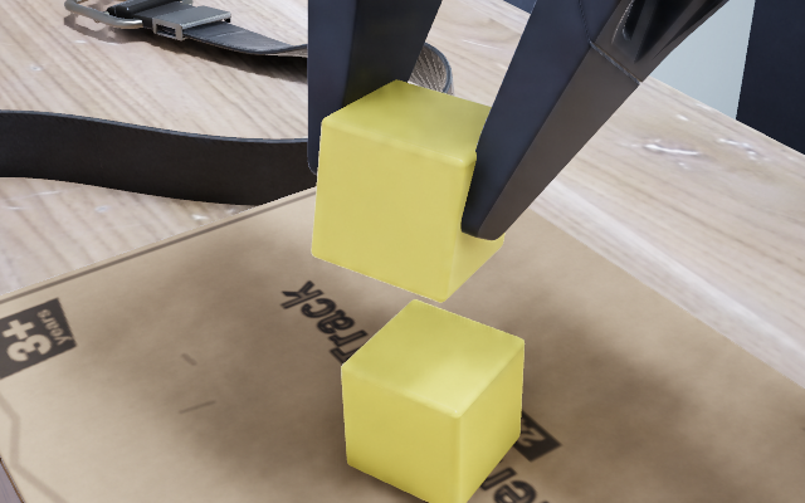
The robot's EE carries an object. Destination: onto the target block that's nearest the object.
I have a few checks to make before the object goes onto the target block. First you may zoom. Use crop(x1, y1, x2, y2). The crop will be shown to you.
crop(150, 10, 630, 490)
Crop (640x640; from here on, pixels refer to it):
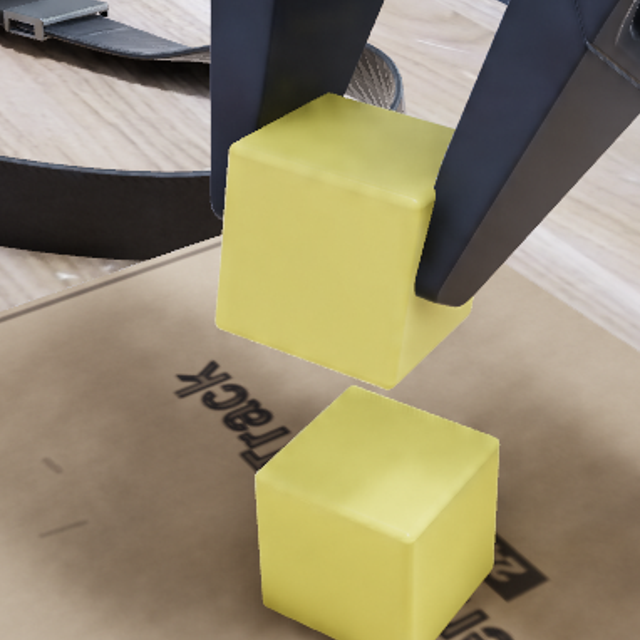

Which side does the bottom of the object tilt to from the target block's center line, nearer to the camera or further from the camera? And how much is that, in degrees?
Nearer, 5°

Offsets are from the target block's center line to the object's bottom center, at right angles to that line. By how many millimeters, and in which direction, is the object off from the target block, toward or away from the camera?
1 mm toward the camera

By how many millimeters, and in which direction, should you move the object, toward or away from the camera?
1 mm away from the camera

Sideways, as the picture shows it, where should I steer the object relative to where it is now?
Further right

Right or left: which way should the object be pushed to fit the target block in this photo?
It should be pushed to the right.

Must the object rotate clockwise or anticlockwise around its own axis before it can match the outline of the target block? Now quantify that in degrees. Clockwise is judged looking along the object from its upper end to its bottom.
Clockwise, 5°

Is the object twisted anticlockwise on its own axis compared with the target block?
Yes

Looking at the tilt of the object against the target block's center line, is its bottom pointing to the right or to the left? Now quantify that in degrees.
Left, 8°

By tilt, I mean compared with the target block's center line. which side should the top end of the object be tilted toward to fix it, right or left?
left

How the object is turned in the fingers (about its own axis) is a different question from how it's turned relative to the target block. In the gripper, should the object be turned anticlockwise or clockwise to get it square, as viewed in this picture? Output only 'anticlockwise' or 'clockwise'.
clockwise

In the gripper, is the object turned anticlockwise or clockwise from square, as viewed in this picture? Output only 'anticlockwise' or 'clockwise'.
anticlockwise

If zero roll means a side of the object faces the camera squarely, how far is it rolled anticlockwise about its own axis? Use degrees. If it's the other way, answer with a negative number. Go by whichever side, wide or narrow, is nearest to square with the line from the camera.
-24
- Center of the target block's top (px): [378, 454]
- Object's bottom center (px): [345, 322]
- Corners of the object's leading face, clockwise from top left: [211, 329], [307, 260], [472, 315], [390, 394]
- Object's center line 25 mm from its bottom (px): [369, 143]
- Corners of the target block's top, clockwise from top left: [250, 473], [351, 380], [503, 436], [410, 540]
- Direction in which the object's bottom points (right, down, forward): [-0.11, 0.87, 0.47]
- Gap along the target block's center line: 23 mm
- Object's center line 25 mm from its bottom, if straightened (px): [342, 150]
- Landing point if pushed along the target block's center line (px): [348, 458]
